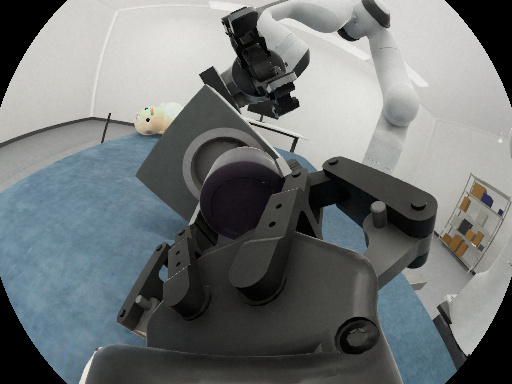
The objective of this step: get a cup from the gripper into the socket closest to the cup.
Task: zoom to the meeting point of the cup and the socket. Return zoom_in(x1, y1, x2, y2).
zoom_in(140, 40, 360, 260)
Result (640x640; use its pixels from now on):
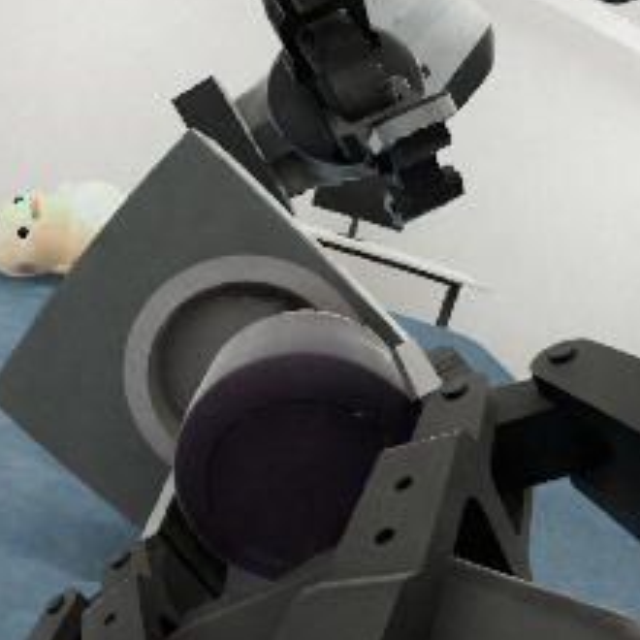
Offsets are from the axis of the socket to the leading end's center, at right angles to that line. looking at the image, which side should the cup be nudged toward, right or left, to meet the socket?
left
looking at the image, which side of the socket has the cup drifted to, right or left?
right
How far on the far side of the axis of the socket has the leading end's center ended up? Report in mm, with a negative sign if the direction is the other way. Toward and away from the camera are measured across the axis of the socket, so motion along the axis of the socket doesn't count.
+1
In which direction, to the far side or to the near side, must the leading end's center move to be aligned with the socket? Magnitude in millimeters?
1 mm to the near side
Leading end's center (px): (307, 411)
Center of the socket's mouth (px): (246, 383)
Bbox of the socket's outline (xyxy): [147, 281, 351, 474]
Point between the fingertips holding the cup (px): (308, 438)
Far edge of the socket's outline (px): (231, 473)
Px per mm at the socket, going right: 3.4
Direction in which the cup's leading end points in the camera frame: [-0.03, -0.43, 0.90]
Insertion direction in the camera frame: [-0.03, -0.43, 0.90]
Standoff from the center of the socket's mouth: 9 mm
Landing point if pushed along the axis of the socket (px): (308, 400)
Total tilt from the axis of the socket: 0°
